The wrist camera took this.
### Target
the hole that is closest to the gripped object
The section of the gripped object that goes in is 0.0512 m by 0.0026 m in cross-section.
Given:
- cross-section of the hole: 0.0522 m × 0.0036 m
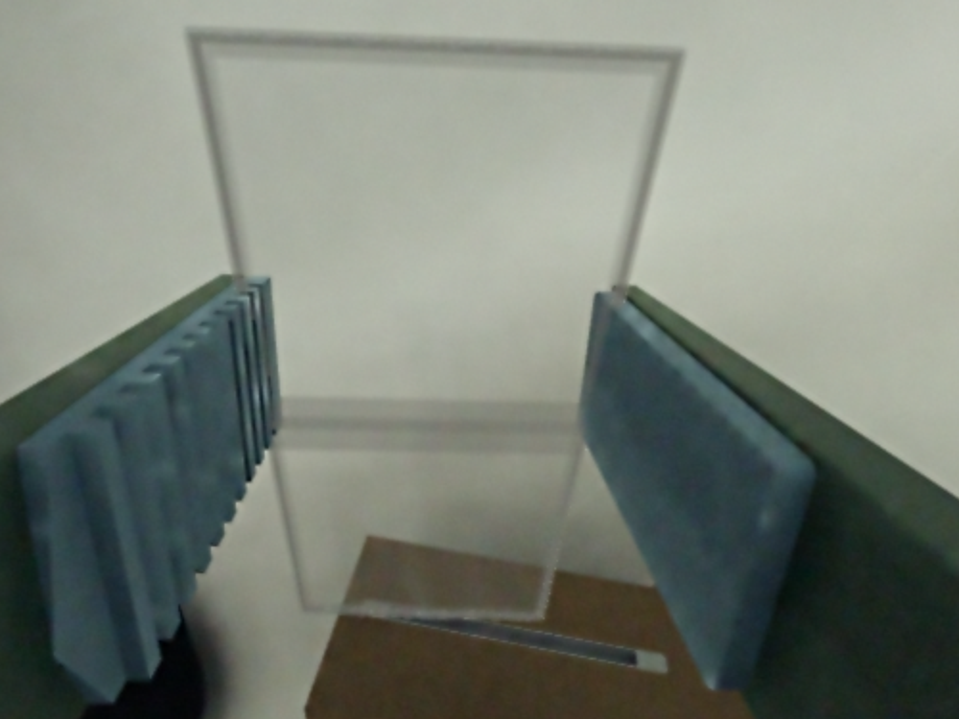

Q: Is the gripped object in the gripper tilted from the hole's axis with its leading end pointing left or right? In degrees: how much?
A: 0 deg

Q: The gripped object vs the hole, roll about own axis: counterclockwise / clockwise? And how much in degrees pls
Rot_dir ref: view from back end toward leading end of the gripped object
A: 10 deg counterclockwise

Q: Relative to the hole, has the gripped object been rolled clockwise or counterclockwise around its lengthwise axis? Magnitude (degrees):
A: 10 deg counterclockwise

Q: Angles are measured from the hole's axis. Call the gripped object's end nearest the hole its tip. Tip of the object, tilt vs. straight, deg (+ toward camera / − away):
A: -2°

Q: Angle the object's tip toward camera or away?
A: toward

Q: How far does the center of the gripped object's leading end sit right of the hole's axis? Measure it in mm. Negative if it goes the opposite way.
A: -18.6

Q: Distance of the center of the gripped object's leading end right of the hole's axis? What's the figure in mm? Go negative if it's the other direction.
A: -18.6

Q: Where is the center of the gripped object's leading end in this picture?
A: (422, 615)

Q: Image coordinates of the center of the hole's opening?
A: (509, 634)

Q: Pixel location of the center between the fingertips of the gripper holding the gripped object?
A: (429, 356)

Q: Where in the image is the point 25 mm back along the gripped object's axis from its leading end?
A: (424, 541)

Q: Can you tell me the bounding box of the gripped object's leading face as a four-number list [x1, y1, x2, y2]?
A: [304, 607, 541, 622]

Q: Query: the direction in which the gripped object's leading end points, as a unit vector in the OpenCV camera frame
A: [-0.04, 0.83, 0.56]

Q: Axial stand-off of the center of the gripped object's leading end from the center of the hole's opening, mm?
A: 1.9 mm

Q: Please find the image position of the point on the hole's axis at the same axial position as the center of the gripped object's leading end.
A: (510, 628)

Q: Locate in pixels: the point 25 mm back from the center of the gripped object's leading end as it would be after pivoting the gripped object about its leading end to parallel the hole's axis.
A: (426, 536)

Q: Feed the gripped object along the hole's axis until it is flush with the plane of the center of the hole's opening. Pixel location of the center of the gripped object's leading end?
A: (422, 620)
